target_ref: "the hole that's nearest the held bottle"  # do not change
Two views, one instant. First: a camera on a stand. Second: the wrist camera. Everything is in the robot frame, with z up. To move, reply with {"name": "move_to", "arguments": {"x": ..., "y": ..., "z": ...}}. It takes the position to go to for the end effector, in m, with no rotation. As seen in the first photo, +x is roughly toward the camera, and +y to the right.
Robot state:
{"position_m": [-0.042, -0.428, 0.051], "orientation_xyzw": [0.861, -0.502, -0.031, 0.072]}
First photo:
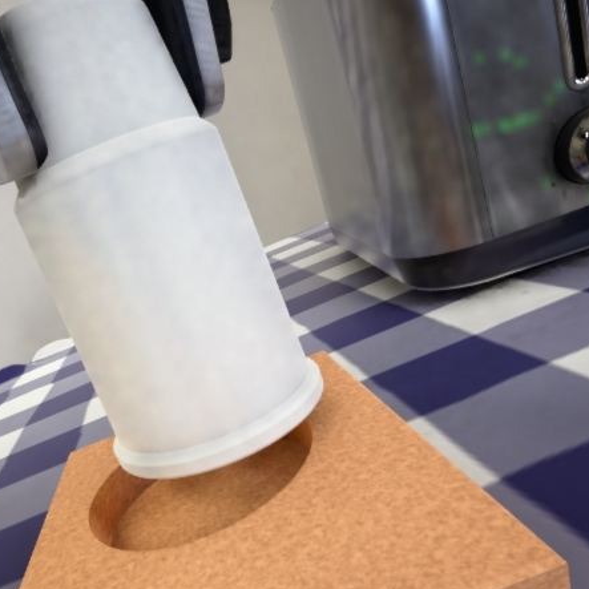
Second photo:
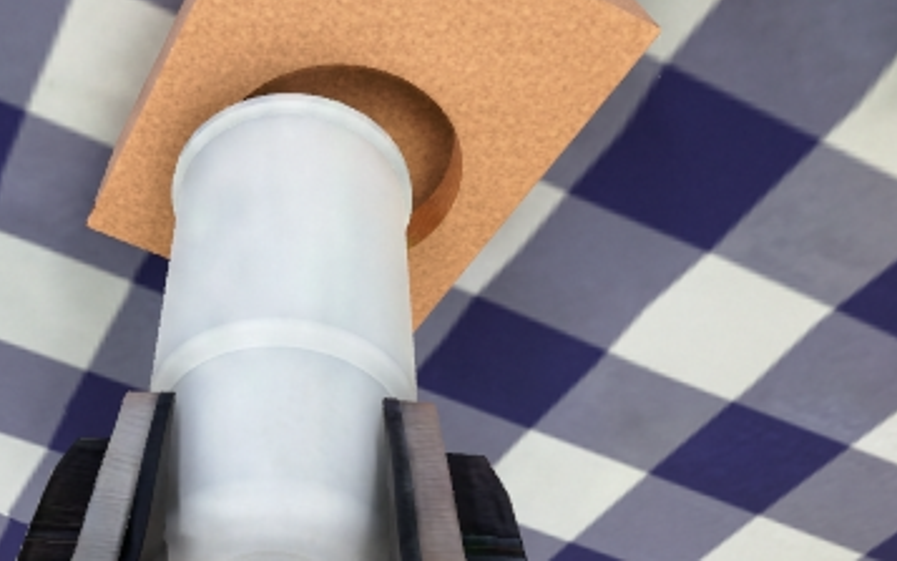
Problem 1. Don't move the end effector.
{"name": "move_to", "arguments": {"x": -0.042, "y": -0.428, "z": 0.051}}
